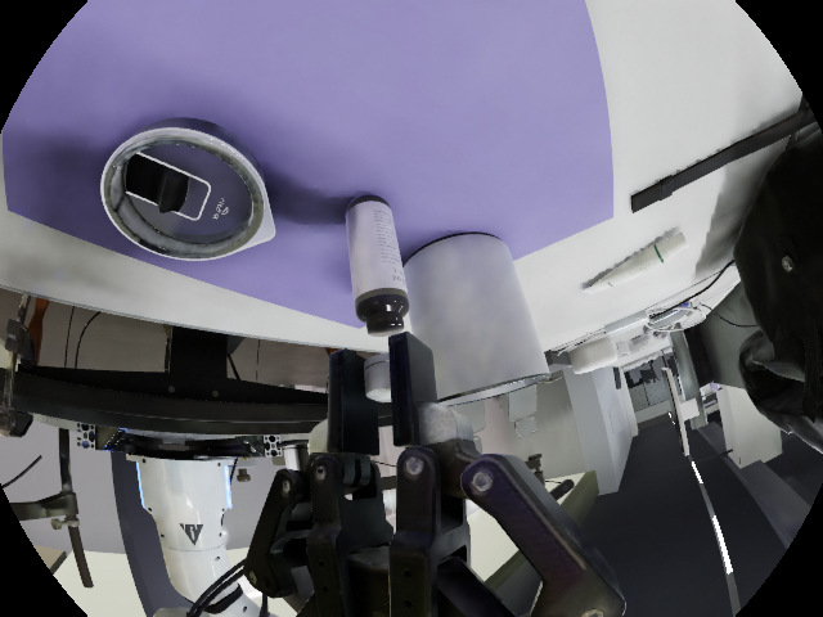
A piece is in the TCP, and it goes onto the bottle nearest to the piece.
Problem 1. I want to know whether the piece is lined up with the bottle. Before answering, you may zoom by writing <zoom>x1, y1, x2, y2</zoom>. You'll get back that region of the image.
<zoom>310, 260, 440, 390</zoom>
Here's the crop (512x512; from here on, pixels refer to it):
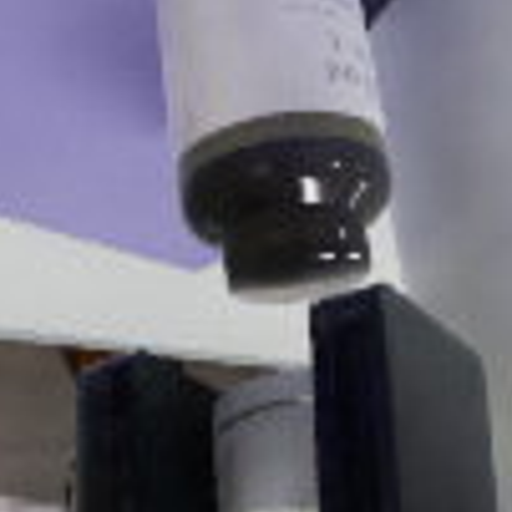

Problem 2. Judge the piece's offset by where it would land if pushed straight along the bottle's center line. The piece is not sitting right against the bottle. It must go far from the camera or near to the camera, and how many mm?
Far from the camera, by 5.2 mm.

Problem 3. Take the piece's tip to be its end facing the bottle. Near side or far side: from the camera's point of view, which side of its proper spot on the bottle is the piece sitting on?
Near side

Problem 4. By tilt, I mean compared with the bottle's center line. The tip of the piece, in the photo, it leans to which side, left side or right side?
right

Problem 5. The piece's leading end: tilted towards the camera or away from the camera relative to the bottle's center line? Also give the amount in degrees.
Away, 9°

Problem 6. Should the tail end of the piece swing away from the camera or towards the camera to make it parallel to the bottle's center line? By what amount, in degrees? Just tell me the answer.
Away, 9°

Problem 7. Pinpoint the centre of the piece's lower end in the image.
(322, 406)

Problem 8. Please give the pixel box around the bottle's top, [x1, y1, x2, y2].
[227, 250, 372, 304]

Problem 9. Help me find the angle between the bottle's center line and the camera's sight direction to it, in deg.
70°

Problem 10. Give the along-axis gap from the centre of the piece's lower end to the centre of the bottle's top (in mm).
15.6 mm

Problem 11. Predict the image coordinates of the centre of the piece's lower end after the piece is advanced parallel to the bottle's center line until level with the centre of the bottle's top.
(298, 262)
